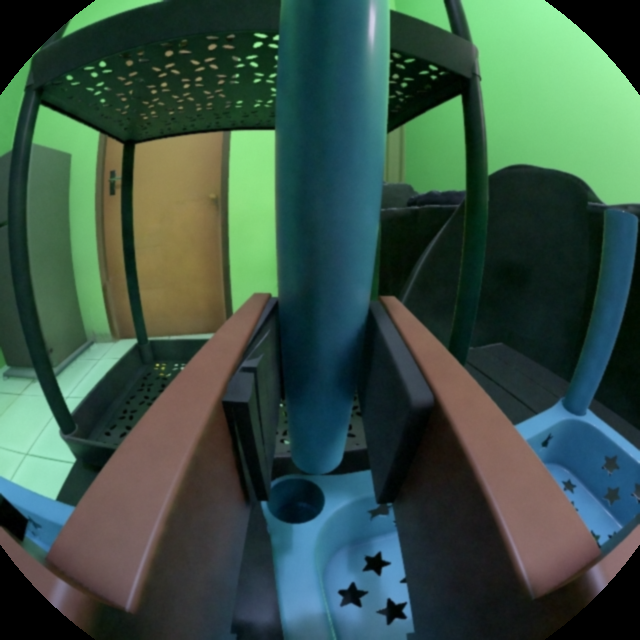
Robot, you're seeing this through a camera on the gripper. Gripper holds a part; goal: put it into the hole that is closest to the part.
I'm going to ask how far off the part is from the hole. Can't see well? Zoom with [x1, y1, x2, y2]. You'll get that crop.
[160, 250, 530, 620]
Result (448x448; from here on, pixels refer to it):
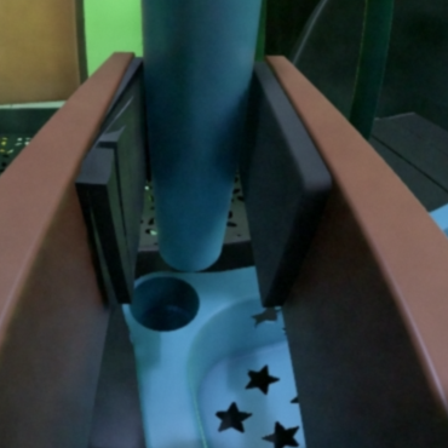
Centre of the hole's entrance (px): (163, 301)
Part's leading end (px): (189, 247)
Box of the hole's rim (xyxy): [128, 275, 199, 331]
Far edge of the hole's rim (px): (164, 275)
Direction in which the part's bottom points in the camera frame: [-0.03, 0.88, 0.46]
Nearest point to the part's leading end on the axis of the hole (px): (162, 280)

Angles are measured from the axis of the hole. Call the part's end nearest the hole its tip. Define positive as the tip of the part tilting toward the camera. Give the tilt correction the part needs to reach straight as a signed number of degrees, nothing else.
8

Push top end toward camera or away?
away

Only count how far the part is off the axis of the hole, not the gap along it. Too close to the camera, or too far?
Too far.

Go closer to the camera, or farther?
Closer.
